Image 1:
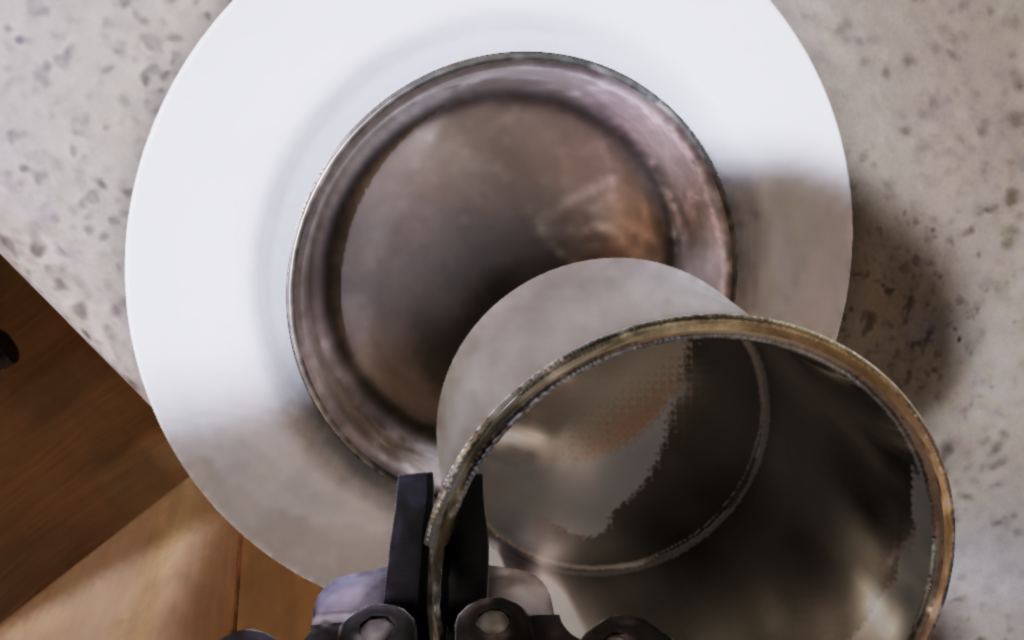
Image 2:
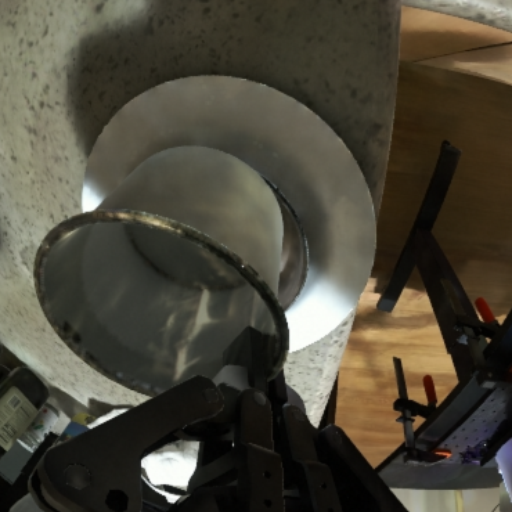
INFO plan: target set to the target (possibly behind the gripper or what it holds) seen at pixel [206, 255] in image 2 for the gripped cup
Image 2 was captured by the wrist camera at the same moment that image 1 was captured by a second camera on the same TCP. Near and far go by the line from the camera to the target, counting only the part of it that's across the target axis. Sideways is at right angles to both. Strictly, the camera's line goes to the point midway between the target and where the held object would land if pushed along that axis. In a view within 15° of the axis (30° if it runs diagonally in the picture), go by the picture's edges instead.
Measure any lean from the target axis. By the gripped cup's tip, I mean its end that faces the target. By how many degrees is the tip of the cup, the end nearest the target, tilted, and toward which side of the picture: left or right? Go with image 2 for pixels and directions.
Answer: 9.1° to the left

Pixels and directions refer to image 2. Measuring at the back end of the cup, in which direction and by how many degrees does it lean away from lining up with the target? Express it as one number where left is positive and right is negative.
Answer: -9.1°

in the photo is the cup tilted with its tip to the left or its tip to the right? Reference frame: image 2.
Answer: left

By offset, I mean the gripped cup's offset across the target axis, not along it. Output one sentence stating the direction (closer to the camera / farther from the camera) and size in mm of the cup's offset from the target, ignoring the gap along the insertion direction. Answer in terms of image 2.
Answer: The cup is 30.5 mm closer to the camera.

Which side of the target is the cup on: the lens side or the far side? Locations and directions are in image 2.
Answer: the lens side
